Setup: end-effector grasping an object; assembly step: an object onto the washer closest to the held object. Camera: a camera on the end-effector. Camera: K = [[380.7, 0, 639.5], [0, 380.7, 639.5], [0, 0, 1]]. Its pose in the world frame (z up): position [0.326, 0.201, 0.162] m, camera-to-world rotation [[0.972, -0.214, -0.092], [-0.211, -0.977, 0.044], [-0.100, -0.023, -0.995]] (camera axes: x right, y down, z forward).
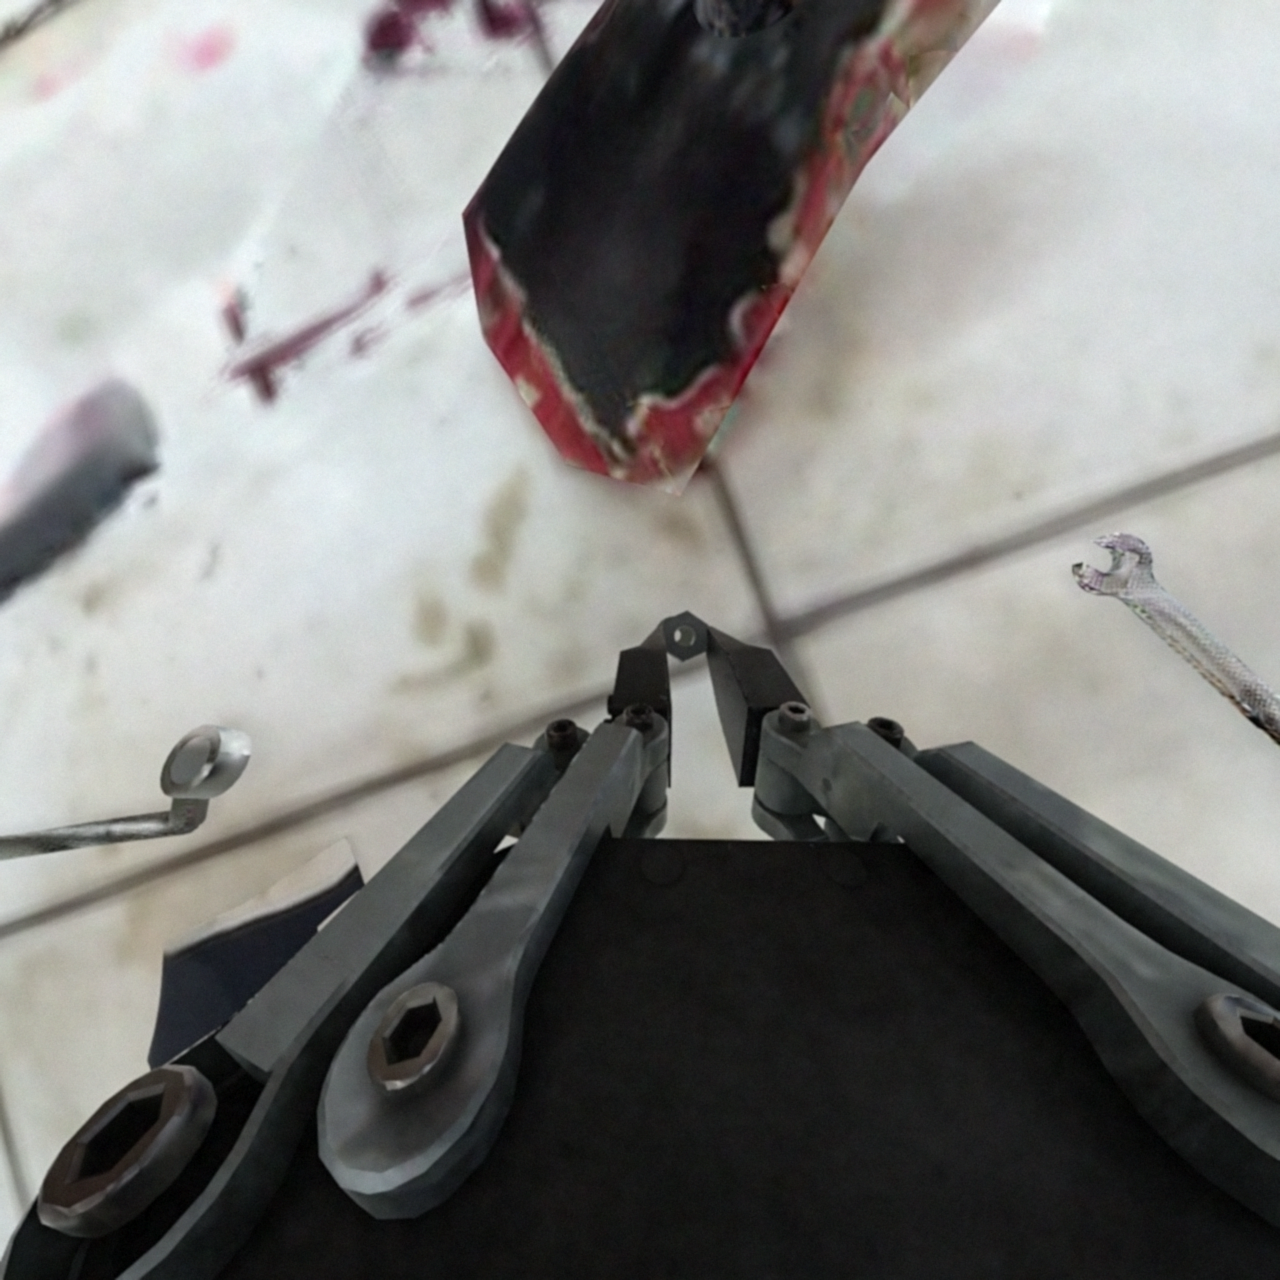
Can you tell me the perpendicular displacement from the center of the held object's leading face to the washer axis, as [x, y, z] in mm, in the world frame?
[-3.0, 2.8, 0.0]
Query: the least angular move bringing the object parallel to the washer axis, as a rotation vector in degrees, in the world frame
[4, -5, 0]
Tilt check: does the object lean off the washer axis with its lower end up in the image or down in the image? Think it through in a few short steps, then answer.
Lower end at [683, 638]
10 mm back along its center line: [685, 634]
If it were straight, that would be at [683, 637]
The difference has a component of 2.9 px up in the image
At about 3.1 px/mm, that's 2.9 / 3.1 = 0.9 mm
Its upper end leans asin(0.9 / 10) = 5° that way, so its lower end points down in the image
Answer: Down
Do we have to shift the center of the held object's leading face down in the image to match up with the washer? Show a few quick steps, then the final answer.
Lower end at [683, 638], washer at [673, 635]
Gap along the axis ≈ 25.3 mm
Pushed straight on, it lands at [682, 640]
Its miss has a component of 5.0 px down in the image
Scale that way ≈ 2.41 px/mm
Offset = 5.0 / 2.41 = 2.1 mm
Answer: No
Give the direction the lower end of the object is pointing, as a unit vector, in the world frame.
[-0.09, -0.08, -0.99]
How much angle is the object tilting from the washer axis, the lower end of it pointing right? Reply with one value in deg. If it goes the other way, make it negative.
-4
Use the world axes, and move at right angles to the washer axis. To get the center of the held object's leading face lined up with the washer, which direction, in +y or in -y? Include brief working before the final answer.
Move right ≈ -3.5 mm, along [0.98, -0.21, 0.00]
Move down in the image ≈ -2.1 mm, along [-0.21, -0.98, 0.00]
y: -3.5 × -0.21 + -2.1 × -0.98 = 2.8 mm
Answer: +y
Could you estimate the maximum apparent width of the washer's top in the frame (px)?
39
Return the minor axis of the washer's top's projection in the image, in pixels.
38
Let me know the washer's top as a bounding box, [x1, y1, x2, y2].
[654, 615, 693, 654]
